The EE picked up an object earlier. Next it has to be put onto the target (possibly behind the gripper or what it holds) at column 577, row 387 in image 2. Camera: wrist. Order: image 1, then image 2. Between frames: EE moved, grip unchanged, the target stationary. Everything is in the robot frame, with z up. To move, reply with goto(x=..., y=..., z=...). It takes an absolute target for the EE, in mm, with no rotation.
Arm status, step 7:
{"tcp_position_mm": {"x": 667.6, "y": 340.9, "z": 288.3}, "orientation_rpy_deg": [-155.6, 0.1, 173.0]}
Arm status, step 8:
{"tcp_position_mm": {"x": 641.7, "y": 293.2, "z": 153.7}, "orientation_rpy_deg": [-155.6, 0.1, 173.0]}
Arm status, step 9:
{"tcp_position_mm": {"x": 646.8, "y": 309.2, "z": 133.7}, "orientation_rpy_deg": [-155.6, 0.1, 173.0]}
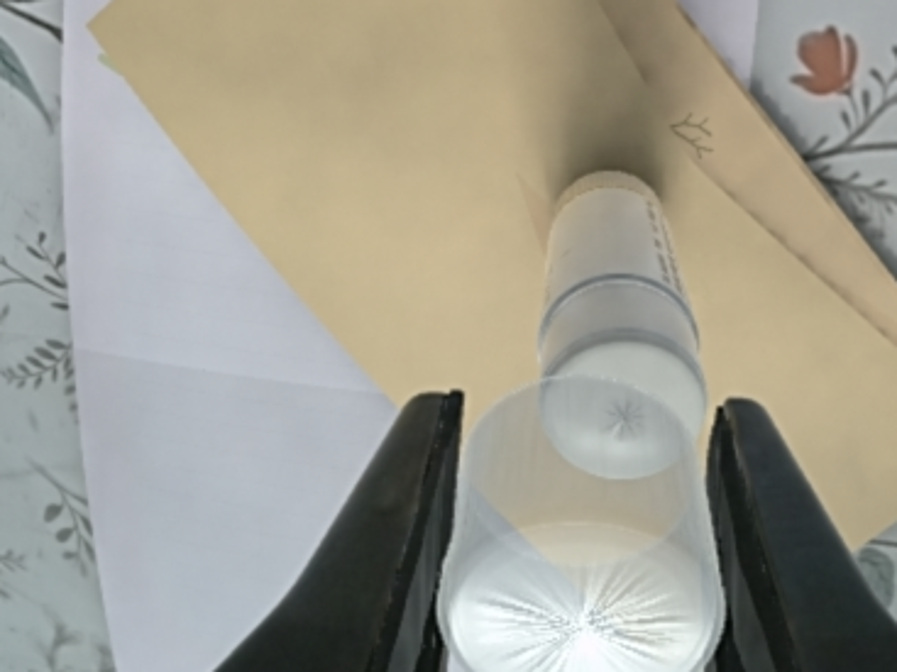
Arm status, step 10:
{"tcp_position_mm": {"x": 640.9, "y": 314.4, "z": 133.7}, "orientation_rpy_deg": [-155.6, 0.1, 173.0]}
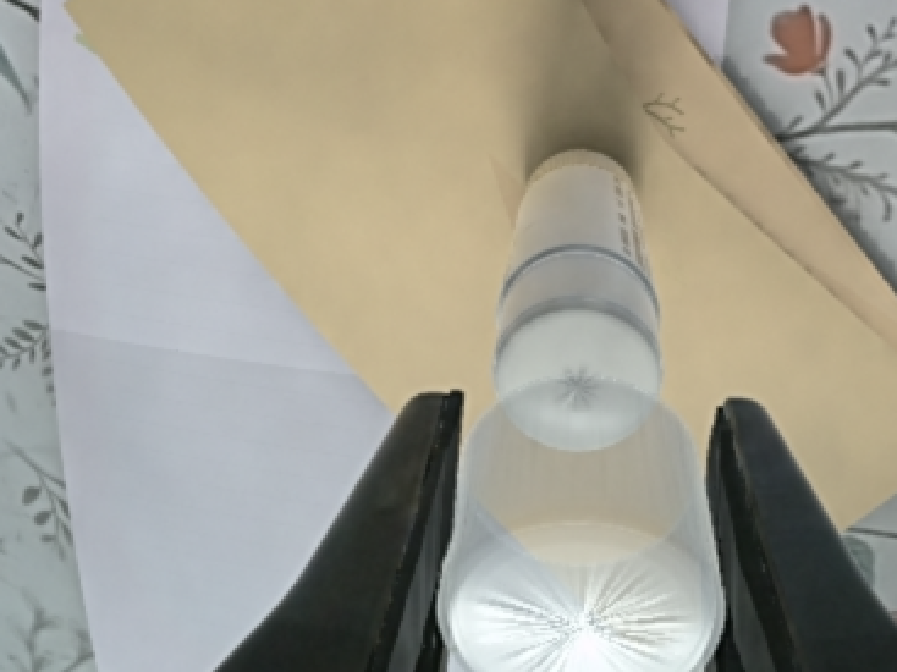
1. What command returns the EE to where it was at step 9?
goto(x=646.8, y=309.2, z=133.7)

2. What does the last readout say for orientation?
[-155.6, 0.1, 173.0]

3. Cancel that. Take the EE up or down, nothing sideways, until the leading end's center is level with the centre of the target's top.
goto(x=640.9, y=314.4, z=106.4)
